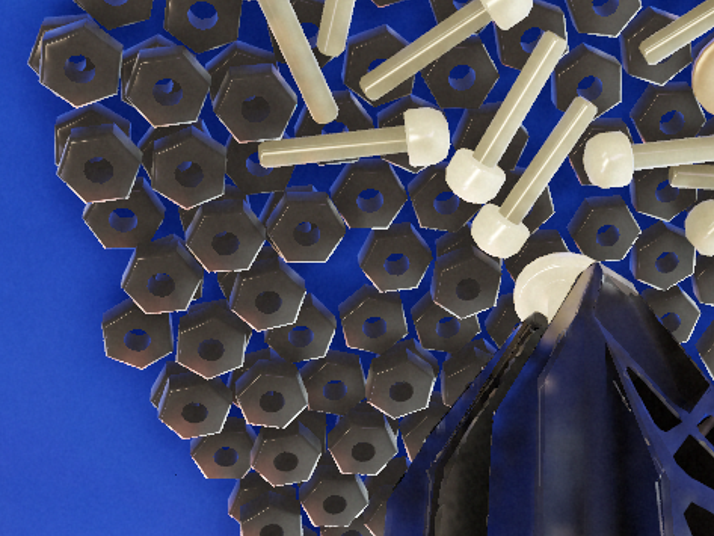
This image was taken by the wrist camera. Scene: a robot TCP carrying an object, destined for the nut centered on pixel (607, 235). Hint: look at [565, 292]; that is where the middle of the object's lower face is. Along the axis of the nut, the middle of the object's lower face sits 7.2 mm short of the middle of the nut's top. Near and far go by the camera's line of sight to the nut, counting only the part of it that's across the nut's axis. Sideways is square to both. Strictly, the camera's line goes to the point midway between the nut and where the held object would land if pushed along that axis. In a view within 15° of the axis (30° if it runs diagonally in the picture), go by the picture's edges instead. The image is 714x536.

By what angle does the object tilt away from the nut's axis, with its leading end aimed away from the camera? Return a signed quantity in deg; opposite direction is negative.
-4
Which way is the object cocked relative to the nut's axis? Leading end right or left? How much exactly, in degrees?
16° right
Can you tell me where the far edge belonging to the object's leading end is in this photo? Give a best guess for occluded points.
[584, 327]
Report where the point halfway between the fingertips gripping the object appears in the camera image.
[571, 318]
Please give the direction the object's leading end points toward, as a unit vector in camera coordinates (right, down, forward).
[0.04, -0.64, 0.77]
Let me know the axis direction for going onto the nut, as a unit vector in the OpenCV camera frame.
[-0.19, -0.49, 0.85]
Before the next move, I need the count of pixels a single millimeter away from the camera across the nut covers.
7.3
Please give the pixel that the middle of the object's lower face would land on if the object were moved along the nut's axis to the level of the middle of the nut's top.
[551, 262]
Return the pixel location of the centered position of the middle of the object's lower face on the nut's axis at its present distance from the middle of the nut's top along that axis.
[623, 264]
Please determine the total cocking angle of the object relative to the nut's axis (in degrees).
16
